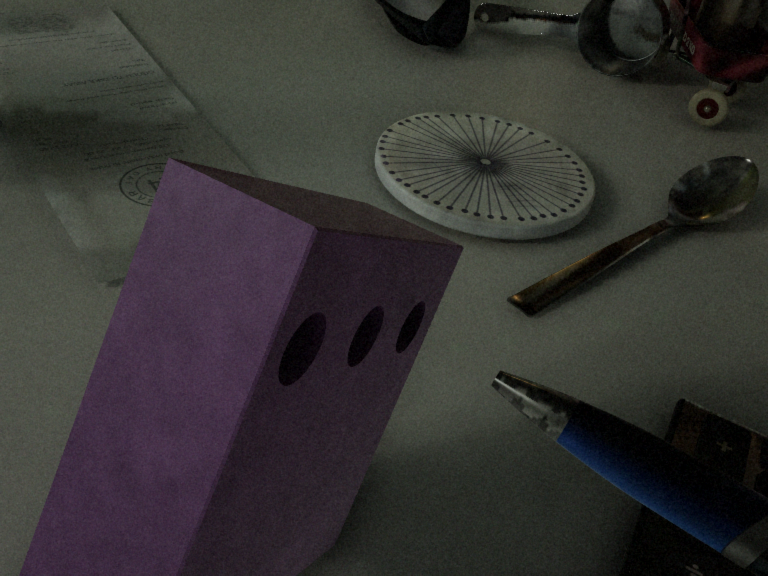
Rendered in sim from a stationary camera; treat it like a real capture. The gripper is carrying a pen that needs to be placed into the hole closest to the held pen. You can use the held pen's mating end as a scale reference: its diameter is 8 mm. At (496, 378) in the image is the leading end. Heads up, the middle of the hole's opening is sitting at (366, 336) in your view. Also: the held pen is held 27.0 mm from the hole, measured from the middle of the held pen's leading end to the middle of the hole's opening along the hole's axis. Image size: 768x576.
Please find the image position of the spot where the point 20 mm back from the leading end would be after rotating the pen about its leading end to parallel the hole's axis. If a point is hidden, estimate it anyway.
(600, 430)
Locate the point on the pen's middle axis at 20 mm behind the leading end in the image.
(596, 438)
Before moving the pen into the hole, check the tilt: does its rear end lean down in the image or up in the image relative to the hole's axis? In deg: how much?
4° down
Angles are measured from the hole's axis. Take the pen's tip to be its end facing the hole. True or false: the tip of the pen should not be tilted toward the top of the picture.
True
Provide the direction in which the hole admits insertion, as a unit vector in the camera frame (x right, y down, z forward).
[-0.85, -0.42, 0.32]
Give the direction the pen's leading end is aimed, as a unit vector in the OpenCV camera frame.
[-0.83, -0.49, 0.26]
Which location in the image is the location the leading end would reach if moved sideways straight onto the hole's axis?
(489, 399)
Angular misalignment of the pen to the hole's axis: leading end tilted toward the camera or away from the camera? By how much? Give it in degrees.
4° toward
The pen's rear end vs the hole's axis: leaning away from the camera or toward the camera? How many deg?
4° away
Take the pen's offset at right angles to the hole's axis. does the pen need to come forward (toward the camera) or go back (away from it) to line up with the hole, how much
back, 4.7 mm
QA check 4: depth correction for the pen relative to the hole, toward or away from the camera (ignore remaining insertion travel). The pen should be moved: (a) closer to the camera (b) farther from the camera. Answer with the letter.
b
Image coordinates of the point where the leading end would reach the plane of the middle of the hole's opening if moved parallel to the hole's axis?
(368, 314)
